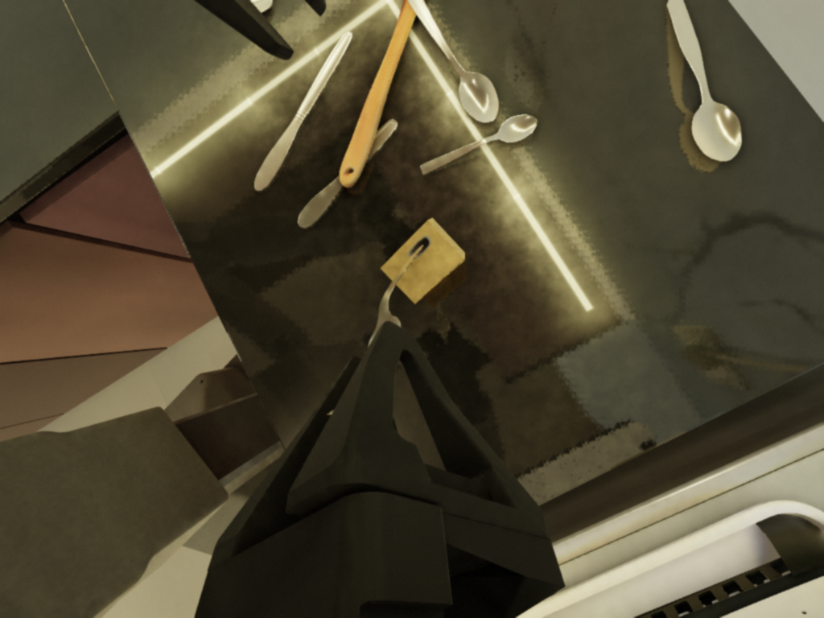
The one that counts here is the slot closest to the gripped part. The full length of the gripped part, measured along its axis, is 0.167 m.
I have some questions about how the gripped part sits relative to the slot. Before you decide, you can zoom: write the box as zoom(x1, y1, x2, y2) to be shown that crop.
zoom(370, 210, 470, 310)
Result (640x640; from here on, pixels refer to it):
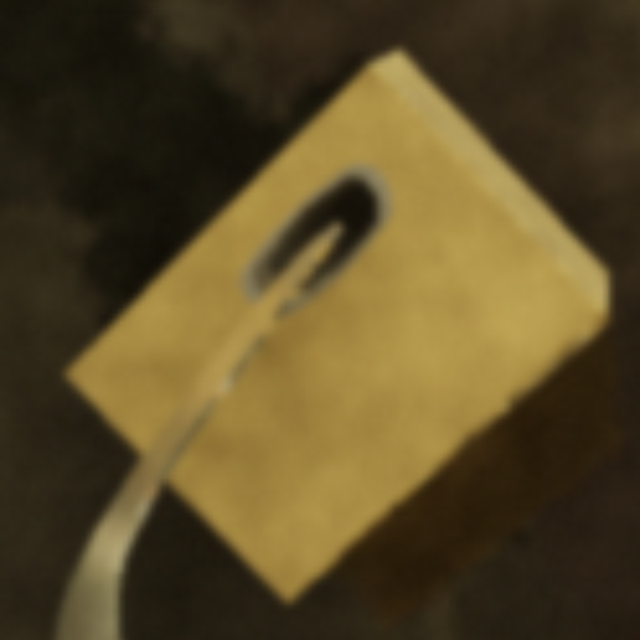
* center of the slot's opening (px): (317, 242)
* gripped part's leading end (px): (314, 246)
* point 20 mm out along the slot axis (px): (292, 265)
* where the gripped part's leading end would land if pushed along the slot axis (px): (316, 244)
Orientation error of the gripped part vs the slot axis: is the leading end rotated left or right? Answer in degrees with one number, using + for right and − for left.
+1.8
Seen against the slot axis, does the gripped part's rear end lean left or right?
left
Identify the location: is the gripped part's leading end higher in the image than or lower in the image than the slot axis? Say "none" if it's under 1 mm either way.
none
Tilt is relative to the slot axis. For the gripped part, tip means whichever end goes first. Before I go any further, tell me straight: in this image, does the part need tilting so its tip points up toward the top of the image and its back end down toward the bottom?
No
